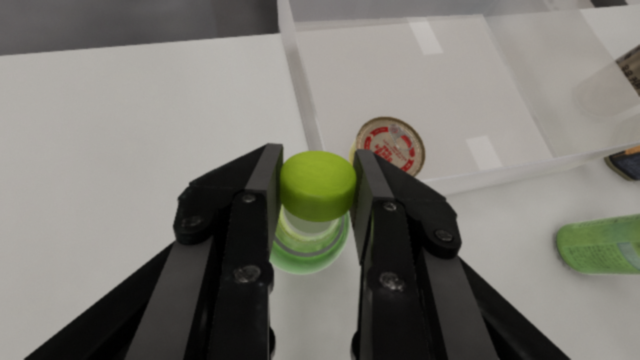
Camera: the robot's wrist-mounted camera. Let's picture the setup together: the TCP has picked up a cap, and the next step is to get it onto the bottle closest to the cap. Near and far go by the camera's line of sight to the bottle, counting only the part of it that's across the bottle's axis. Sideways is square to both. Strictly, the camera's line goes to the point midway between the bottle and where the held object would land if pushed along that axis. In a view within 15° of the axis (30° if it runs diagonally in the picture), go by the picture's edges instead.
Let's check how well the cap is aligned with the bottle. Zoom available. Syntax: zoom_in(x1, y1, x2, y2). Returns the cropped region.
zoom_in(240, 120, 370, 250)
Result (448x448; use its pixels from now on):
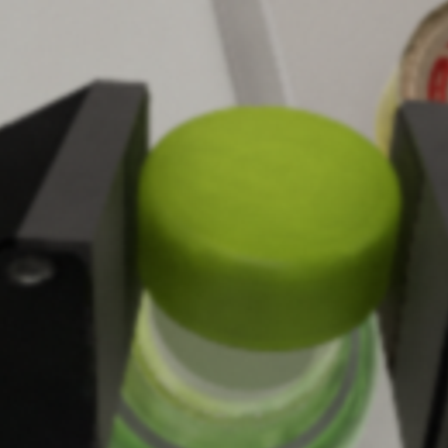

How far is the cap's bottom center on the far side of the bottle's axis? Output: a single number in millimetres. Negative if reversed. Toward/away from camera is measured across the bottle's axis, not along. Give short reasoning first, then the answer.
Bottom at (264, 254), bottle at (249, 291)
Gap along the axis ≈ 11.2 mm
Pushed straight on, it lands at (254, 278)
Its miss has a component of 14.3 px farther from the camera
Scale that way ≈ 7.42 px/mm
Offset = 14.3 / 7.42 = 1.9 mm
Final answer: 1.9

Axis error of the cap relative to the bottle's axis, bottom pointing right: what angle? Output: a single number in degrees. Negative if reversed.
14

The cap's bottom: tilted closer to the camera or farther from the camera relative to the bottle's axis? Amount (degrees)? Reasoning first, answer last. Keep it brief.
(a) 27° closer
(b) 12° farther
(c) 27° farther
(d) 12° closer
Bottom at (264, 254)
10 mm back along its center line: (270, 189)
If it were straight, that would be at (276, 230)
The difference has a component of 38.7 px farther from the camera
At about 8.53 px/mm, that's 38.7 / 8.53 = 4.5 mm
Its rear end leans asin(4.5 / 10) = 27° that way, so its bottom points closer to the camera
Final answer: a
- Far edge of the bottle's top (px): (288, 207)
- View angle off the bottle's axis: 15°
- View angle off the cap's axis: 47°
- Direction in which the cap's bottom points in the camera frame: [-0.07, 0.76, 0.64]
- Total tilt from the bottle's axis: 31°
